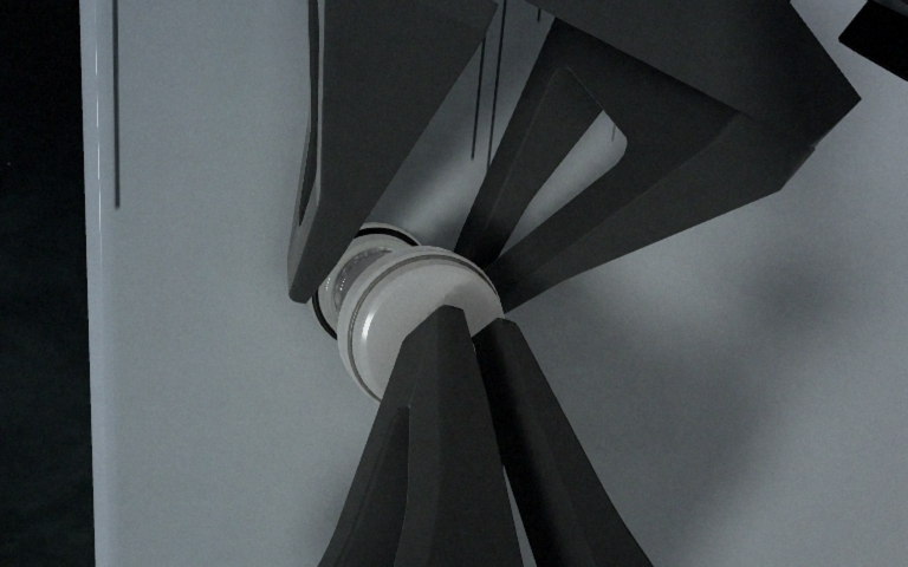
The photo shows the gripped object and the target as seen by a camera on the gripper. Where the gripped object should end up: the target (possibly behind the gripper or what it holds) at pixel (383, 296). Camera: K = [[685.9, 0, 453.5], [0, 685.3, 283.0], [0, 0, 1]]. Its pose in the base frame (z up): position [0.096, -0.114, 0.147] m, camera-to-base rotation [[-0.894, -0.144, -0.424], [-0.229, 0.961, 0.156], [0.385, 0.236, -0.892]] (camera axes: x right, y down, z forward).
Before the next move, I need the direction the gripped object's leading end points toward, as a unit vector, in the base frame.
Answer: [-0.03, 0.01, -1.00]
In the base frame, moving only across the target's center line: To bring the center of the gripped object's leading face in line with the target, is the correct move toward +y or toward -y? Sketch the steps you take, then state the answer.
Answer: Move to the right ≈ 1.4 mm, along [-0.97, -0.25, 0.00]
Move toward the bottom of the picture ≈ 1.3 mm, along [-0.25, 0.97, 0.00]
y: 1.4 × -0.25 + 1.3 × 0.97 = 0.9 mm
So: +y
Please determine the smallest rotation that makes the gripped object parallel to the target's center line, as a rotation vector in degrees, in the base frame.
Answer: [-1, -2, 0]
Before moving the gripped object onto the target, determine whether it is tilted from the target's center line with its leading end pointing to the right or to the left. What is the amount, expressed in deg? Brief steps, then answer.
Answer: Leading end at x=417, y=325
10 mm back along its center line: x=436, y=342
If it were straight, that would be at x=437, y=343
The difference has a component of 1.3 px to the left
At about 5.62 px/mm, that's 1.3 / 5.62 = 0.2 mm
Its back end leans asin(0.2 / 10) = 1° that way, so its leading end points to the right
So: right, 1°
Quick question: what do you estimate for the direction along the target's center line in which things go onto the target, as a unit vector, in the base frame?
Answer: [0.00, 0.00, -1.00]
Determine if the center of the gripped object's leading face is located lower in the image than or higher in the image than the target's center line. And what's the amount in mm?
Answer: higher, 1.3 mm
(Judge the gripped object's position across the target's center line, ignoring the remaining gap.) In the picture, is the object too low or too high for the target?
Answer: It's too high in the picture.
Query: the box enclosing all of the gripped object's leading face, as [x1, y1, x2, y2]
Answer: [336, 245, 492, 402]
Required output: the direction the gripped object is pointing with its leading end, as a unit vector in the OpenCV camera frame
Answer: [-0.36, -0.22, 0.91]
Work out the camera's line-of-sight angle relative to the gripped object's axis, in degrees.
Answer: 25°
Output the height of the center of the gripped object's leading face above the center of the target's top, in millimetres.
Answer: 25.9 mm
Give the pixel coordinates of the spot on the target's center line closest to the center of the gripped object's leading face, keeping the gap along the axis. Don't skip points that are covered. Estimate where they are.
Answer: x=425, y=332
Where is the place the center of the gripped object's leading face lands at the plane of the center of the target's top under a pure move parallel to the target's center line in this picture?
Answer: x=376, y=290
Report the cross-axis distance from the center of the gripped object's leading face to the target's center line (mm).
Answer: 2.0 mm
